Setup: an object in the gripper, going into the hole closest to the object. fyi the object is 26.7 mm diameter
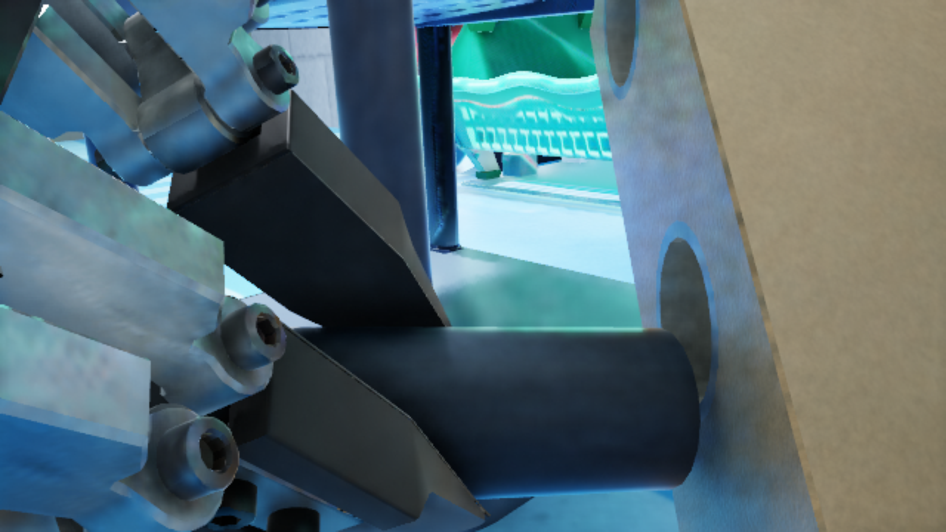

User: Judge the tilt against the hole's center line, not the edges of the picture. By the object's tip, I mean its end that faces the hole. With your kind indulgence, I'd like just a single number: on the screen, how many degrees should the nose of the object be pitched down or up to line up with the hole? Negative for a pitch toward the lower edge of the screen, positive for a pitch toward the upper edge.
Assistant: +3°

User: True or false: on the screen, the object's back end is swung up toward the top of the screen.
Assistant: True

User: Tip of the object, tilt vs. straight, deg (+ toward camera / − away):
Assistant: -12°

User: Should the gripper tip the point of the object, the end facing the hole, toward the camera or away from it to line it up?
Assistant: Toward the camera

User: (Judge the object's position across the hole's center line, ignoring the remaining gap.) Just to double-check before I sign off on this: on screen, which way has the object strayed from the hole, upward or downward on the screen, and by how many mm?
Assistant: Downward, 14.3 mm

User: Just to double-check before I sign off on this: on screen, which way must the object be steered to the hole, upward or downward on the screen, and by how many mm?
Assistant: Upward, 14.3 mm
